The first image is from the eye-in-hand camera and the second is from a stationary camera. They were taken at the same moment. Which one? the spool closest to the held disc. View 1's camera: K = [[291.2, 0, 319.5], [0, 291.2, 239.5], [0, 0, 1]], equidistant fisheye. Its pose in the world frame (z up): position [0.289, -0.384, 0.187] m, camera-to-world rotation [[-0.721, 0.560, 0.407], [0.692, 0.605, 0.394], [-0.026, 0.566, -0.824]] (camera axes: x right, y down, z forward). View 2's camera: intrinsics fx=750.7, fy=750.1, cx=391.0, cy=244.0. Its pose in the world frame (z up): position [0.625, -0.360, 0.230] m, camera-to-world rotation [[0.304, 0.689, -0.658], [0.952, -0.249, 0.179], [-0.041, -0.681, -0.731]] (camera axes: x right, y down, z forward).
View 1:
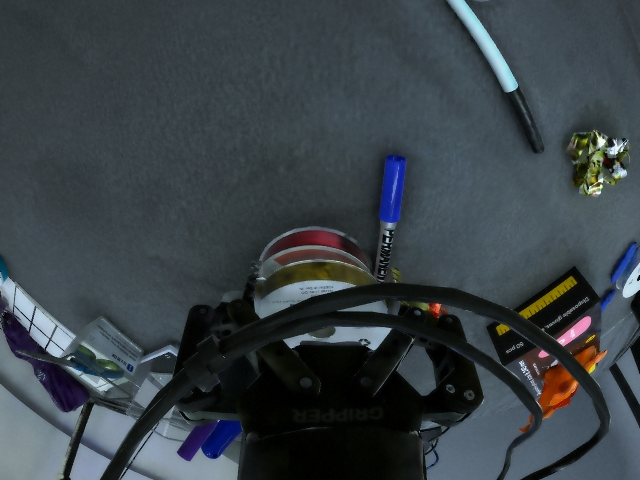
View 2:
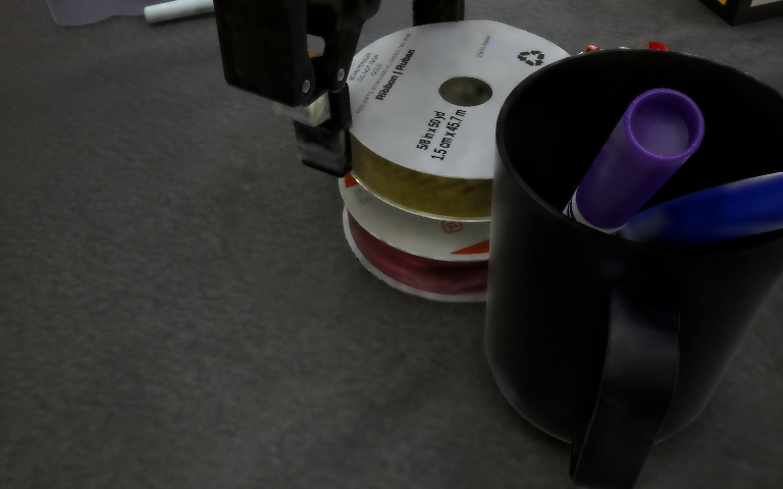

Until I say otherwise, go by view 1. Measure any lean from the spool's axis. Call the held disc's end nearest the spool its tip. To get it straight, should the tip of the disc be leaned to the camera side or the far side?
Lean it 2° to the far side.
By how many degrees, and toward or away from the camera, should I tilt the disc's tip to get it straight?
2 degrees, away from the camera.
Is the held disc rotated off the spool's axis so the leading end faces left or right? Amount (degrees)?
Left, 1°
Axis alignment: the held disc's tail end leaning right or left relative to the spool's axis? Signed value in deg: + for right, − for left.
+1
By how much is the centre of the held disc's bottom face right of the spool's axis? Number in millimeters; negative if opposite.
+5.5
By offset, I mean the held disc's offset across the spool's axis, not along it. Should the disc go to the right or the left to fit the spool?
It should go to the left.
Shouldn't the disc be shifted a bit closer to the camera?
No
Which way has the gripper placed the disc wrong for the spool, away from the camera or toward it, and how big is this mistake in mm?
Toward the camera, 1.5 mm.
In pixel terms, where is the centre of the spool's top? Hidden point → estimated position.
(313, 297)
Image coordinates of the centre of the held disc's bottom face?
(320, 308)
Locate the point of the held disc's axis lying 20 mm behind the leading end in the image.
(319, 330)
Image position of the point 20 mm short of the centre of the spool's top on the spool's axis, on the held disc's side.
(312, 316)
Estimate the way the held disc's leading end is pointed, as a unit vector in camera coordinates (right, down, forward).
[0.01, -0.59, 0.80]
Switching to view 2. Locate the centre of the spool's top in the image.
(458, 168)
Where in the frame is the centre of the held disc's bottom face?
(461, 134)
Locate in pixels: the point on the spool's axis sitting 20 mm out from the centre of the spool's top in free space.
(459, 130)
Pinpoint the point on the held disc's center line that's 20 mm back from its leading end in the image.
(465, 93)
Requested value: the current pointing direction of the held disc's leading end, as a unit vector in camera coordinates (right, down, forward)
[0.00, 0.68, 0.73]
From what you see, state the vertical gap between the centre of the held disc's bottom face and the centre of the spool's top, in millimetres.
13.2 mm
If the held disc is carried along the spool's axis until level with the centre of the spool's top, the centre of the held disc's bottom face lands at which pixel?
(460, 159)
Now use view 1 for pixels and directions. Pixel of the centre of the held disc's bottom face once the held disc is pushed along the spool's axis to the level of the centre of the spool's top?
(320, 296)
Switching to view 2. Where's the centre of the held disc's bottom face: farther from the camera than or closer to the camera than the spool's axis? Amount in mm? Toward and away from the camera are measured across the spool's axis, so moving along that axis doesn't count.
Farther, 5.6 mm
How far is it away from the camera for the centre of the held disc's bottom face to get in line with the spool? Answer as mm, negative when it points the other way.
-5.6
